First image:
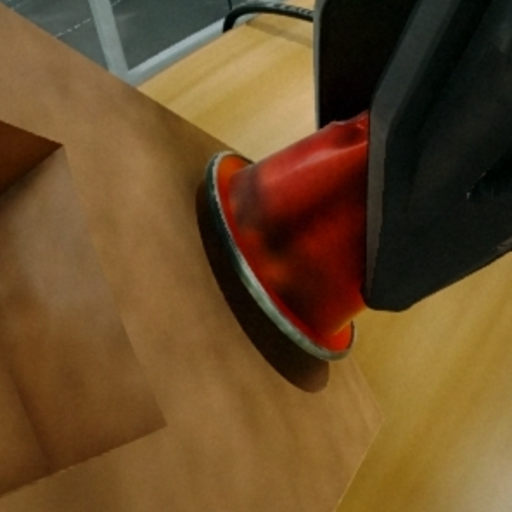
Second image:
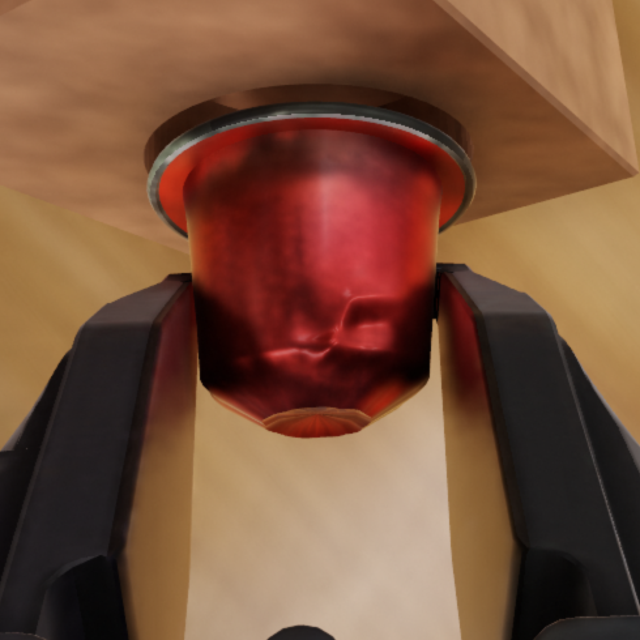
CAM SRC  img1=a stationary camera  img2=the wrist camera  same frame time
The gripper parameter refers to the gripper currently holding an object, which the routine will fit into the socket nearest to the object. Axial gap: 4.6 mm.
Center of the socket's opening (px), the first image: (268,281)
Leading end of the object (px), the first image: (281,255)
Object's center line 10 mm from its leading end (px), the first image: (334,221)
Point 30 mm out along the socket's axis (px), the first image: (433,191)
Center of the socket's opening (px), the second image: (310,163)
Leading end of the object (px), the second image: (313,187)
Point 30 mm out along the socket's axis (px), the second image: (317,415)
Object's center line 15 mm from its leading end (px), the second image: (315,309)
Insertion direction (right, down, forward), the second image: [-0.05, -0.92, 0.38]
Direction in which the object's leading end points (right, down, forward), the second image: [-0.05, -0.88, 0.47]
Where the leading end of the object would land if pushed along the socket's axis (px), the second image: (312,151)
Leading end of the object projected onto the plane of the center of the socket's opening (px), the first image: (257,268)
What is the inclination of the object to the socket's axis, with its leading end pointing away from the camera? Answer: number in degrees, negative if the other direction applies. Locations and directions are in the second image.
6
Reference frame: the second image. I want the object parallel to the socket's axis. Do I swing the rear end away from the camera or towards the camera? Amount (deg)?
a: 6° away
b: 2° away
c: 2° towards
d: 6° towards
a
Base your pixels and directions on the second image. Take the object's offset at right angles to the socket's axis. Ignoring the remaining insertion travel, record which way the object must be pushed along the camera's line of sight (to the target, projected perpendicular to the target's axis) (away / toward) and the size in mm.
Away, 3.3 mm
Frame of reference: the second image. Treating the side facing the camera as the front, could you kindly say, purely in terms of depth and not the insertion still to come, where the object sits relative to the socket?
In front of it
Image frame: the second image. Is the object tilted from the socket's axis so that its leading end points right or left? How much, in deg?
1° right
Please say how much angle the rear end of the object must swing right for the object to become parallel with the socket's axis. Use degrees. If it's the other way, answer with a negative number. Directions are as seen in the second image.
1
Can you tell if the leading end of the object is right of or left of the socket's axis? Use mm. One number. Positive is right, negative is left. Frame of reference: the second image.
0.3
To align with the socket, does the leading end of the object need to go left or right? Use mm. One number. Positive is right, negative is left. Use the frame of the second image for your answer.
-0.3
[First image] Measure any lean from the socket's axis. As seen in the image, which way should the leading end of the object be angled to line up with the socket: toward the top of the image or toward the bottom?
top
